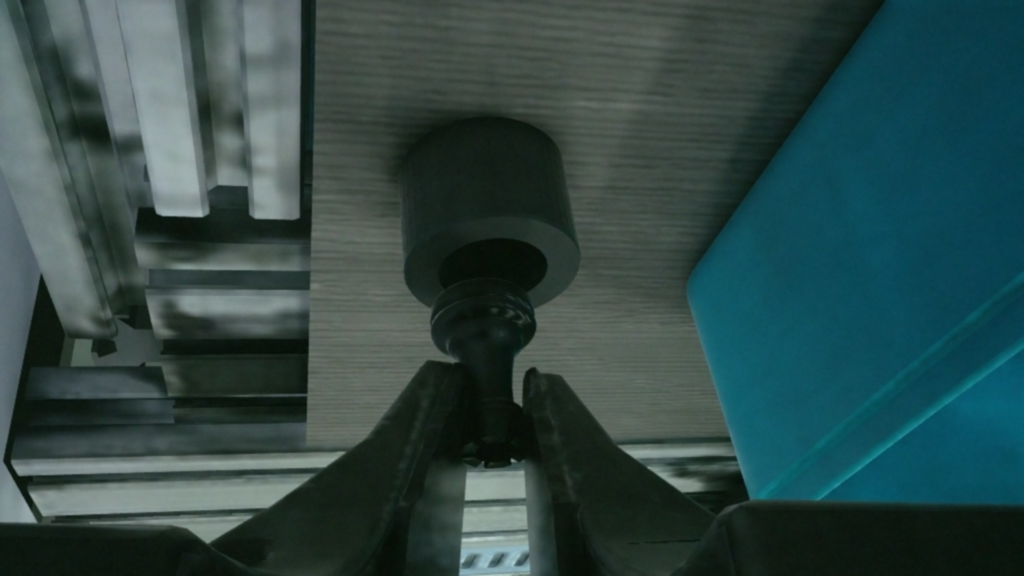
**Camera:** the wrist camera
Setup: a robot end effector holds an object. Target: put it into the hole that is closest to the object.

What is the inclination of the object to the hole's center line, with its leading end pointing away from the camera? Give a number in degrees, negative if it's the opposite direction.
3
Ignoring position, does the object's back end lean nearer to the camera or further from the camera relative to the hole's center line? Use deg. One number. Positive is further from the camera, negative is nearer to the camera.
-3
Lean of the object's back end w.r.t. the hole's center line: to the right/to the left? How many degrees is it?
0 degrees
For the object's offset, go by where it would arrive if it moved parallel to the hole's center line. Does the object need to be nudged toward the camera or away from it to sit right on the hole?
Away from it
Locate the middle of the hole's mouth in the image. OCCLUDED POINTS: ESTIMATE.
x=493, y=271
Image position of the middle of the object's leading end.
x=481, y=307
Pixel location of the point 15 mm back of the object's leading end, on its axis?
x=489, y=383
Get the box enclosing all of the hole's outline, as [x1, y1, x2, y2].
[438, 238, 547, 302]
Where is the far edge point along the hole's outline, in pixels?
x=496, y=301
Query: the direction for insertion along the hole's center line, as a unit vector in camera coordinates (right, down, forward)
[-0.11, -0.82, 0.56]
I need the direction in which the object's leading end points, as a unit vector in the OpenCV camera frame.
[-0.10, -0.80, 0.60]
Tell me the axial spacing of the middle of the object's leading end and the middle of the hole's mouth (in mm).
7.7
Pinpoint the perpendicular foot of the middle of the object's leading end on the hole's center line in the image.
x=497, y=308
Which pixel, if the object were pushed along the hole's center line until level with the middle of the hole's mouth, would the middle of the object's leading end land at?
x=477, y=270
